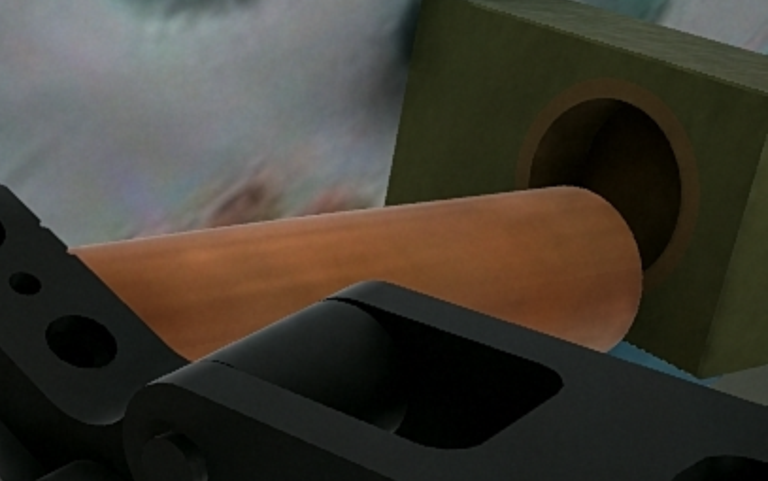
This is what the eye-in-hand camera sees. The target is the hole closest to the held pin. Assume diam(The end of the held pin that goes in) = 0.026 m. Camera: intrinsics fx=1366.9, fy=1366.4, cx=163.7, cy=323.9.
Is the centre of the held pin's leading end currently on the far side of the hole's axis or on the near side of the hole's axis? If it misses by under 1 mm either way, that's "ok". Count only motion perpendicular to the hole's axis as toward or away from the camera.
near side
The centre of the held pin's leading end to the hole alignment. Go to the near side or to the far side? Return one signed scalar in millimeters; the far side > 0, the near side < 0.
6.6
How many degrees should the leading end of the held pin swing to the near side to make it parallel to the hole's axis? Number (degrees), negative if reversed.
0
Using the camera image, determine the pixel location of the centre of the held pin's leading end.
(575, 271)
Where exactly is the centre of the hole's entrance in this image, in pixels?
(600, 191)
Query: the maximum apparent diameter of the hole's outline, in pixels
186 px
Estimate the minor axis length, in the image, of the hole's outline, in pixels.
152 px
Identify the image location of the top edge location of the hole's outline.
(588, 97)
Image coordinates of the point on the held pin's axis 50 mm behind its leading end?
(307, 318)
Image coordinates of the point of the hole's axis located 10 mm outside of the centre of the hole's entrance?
(556, 196)
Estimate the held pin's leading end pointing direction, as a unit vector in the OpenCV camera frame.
[0.84, -0.14, 0.53]
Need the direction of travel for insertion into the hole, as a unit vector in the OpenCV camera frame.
[0.84, -0.13, 0.52]
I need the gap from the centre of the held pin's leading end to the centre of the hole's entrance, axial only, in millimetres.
15.2 mm
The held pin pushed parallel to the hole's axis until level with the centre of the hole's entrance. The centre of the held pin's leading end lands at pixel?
(644, 261)
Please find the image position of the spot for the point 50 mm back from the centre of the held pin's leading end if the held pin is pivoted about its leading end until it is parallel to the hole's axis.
(305, 313)
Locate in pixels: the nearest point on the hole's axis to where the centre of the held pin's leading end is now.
(532, 199)
